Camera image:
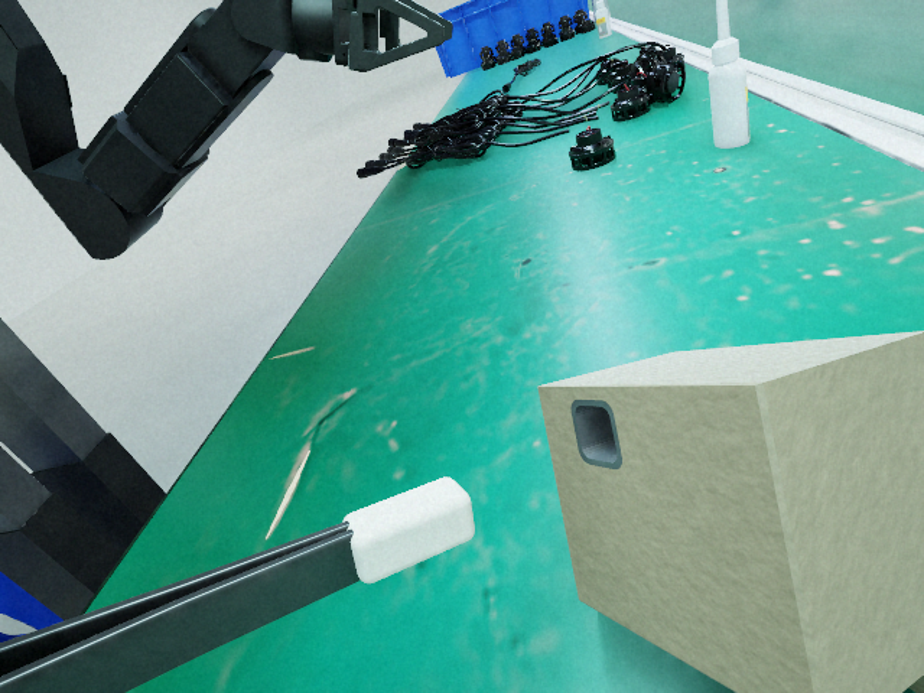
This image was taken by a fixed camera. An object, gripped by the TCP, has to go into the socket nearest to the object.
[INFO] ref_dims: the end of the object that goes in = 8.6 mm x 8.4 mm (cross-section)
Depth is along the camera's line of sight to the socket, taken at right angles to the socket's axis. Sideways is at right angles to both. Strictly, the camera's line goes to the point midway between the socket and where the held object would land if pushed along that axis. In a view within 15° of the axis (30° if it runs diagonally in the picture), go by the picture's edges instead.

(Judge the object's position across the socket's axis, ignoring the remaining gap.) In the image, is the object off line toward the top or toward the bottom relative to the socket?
Toward the bottom
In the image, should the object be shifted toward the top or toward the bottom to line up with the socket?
Toward the top
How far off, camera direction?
3 mm too close to the camera.
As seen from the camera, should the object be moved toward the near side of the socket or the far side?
far
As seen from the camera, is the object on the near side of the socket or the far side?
near
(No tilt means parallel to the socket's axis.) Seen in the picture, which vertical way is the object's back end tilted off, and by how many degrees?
Down, 3°
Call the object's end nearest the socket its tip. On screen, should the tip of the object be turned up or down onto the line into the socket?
down
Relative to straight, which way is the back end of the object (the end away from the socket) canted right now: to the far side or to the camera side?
Far side
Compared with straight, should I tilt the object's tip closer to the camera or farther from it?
Farther from the camera.
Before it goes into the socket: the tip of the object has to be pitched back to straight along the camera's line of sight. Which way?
Away from the lens
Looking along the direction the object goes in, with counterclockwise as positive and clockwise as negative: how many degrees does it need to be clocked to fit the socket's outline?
17°
